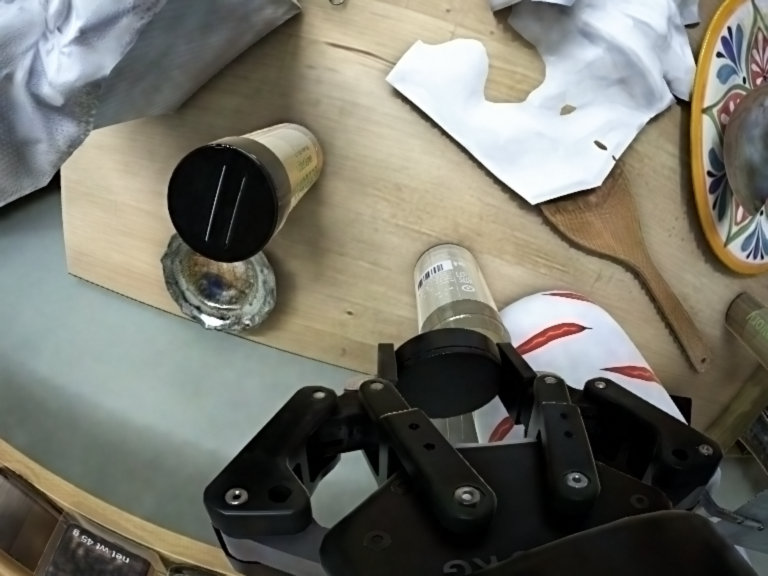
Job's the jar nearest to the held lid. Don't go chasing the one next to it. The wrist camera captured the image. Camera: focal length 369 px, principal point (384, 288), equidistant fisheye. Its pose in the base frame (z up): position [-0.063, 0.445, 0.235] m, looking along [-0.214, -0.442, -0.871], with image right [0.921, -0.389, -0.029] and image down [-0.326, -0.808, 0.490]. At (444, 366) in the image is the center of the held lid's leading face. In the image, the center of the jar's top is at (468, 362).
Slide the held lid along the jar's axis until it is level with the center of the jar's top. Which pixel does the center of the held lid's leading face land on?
(441, 349)
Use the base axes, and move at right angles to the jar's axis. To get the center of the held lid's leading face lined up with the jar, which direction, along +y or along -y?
-y
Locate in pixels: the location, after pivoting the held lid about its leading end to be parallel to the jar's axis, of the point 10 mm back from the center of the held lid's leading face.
(446, 381)
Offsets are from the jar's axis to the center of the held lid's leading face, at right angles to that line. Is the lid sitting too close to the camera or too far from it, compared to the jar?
Too close
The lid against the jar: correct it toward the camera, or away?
away
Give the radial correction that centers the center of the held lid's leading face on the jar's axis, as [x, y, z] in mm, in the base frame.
[9.8, -12.8, 0.0]
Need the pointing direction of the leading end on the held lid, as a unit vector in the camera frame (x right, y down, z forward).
[-0.02, -0.63, 0.77]
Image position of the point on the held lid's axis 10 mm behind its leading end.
(447, 384)
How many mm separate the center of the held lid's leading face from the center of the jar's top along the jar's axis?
12.0 mm
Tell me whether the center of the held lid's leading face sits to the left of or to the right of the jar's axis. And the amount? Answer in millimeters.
11.5 mm left
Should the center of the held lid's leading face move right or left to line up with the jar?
right
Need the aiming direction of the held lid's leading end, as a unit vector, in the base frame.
[0.03, 0.18, -0.98]
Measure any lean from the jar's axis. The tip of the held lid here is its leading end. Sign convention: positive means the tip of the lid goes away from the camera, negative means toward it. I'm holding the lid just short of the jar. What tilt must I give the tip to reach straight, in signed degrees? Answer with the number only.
10.4
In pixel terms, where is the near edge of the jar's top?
(461, 325)
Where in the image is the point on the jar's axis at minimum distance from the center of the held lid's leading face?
(472, 378)
